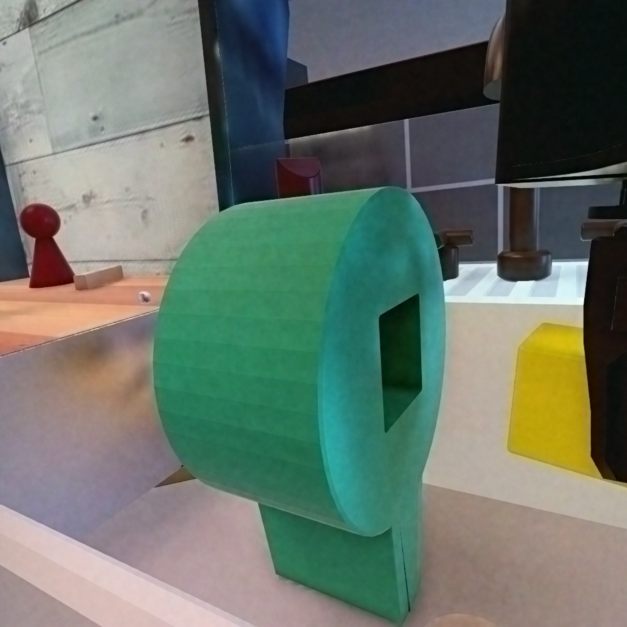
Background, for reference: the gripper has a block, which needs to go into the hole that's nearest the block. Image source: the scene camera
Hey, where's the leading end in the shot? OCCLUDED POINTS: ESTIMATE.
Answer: (524, 382)
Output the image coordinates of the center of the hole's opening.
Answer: (403, 357)
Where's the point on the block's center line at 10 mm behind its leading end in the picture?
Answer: (566, 391)
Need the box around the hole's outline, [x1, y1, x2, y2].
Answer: [378, 292, 422, 434]
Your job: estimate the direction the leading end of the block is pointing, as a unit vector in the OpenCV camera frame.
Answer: [-0.80, -0.14, 0.58]
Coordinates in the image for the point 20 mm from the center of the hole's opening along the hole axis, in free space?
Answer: (471, 364)
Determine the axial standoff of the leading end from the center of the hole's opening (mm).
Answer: 34 mm
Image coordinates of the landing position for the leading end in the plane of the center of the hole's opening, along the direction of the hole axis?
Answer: (403, 369)
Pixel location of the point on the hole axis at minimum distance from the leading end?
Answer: (524, 369)
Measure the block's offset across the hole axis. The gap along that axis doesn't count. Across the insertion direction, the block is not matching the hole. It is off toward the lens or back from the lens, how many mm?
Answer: Back from the lens, 1 mm.
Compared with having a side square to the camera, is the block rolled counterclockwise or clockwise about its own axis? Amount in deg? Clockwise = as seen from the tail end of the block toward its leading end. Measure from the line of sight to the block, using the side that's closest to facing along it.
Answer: counterclockwise, 20 deg
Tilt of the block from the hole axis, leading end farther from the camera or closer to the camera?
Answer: farther
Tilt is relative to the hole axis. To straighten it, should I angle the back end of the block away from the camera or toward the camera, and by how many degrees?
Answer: Away from the camera, 4 degrees
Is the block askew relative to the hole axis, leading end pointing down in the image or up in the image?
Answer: up
